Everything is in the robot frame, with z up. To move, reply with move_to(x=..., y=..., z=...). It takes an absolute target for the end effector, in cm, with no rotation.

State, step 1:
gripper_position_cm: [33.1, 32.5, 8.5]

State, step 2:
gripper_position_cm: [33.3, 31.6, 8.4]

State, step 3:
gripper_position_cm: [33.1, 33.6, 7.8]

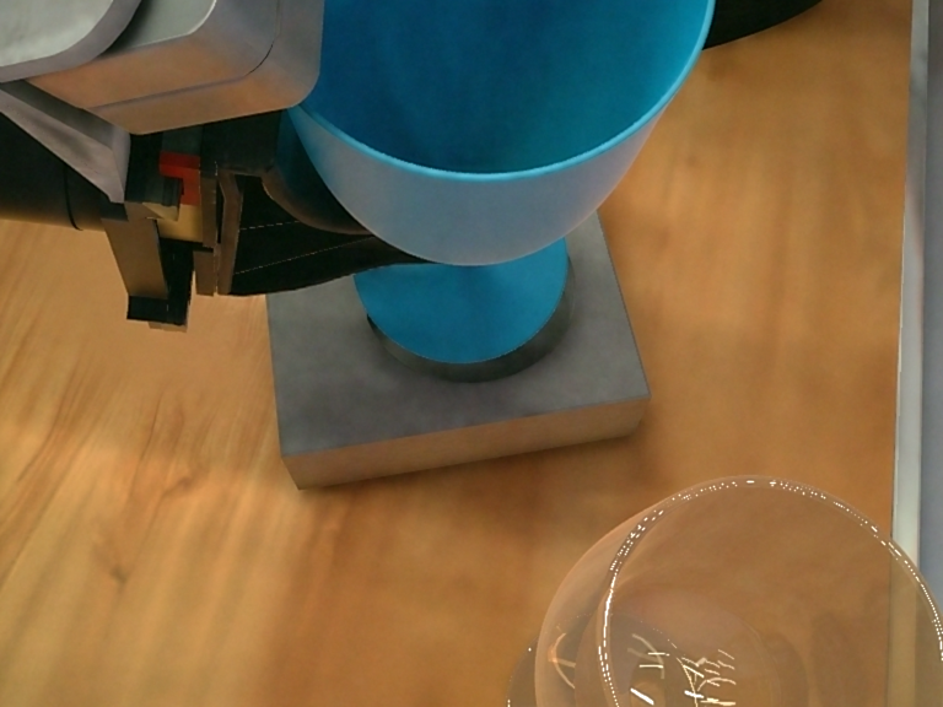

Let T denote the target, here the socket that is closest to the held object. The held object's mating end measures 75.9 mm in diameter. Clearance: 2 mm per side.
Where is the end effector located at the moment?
[33.1, 33.6, 7.8]
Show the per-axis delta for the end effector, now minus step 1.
[0.0, 1.1, -0.7]
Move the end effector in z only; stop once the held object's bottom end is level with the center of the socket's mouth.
move_to(x=33.1, y=33.6, z=5.9)
